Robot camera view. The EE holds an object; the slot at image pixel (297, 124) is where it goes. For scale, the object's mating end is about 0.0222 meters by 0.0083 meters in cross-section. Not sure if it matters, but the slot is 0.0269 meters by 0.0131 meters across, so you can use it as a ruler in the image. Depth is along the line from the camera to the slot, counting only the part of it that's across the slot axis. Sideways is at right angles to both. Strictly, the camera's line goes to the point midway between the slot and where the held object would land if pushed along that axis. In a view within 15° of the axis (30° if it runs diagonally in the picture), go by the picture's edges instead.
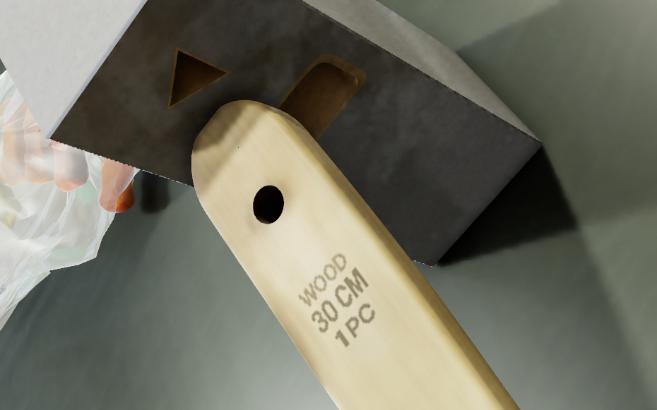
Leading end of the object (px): x=220, y=124
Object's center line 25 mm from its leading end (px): x=290, y=222
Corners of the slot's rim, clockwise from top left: x=318, y=57, x=362, y=80, x=277, y=184, x=231, y=167
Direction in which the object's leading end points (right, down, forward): [-0.54, -0.72, 0.44]
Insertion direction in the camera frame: [-0.52, -0.68, 0.52]
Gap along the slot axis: 3 mm
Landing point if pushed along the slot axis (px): x=211, y=112
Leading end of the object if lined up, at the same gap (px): x=306, y=135
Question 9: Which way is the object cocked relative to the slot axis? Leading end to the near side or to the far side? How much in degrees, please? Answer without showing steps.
5° to the near side
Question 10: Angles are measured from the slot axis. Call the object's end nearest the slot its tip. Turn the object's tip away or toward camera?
away
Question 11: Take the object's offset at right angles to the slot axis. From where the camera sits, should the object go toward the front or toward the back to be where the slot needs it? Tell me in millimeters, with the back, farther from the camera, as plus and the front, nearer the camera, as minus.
+16 mm
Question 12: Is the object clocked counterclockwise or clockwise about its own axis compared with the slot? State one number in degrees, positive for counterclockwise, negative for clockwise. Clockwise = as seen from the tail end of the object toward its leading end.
1
